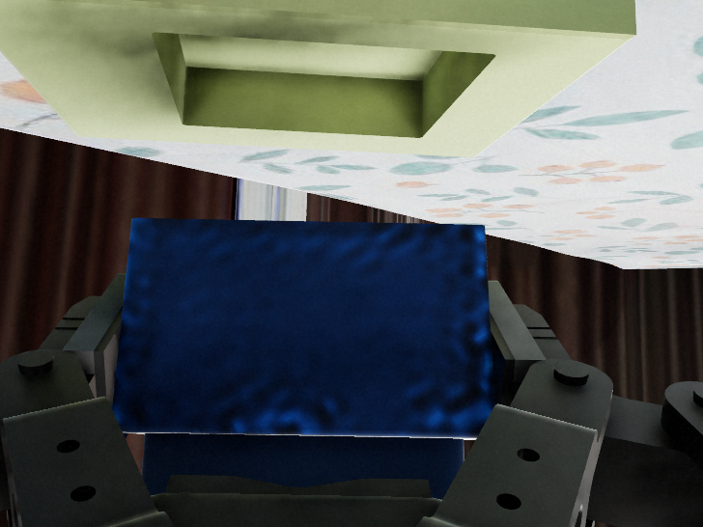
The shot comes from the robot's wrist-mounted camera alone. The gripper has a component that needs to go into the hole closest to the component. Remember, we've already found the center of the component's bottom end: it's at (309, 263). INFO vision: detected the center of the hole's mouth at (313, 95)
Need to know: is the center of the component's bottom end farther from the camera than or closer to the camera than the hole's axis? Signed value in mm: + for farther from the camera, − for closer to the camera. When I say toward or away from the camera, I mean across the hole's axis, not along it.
0
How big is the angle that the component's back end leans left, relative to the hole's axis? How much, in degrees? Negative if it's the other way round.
-1
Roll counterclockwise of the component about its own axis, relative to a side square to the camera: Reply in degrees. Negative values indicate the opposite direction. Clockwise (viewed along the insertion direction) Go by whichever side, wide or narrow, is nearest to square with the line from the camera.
1
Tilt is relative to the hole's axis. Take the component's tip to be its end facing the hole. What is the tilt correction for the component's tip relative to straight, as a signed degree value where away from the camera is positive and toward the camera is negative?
-9°
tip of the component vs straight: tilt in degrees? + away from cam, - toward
+9°
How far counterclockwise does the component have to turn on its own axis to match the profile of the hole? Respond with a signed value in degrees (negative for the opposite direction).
-5
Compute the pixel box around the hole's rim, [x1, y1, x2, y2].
[150, 31, 497, 138]
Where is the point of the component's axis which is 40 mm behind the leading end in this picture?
(304, 458)
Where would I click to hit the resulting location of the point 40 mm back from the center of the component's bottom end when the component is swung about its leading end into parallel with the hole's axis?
(302, 455)
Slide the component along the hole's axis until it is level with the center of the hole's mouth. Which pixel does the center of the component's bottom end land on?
(315, 95)
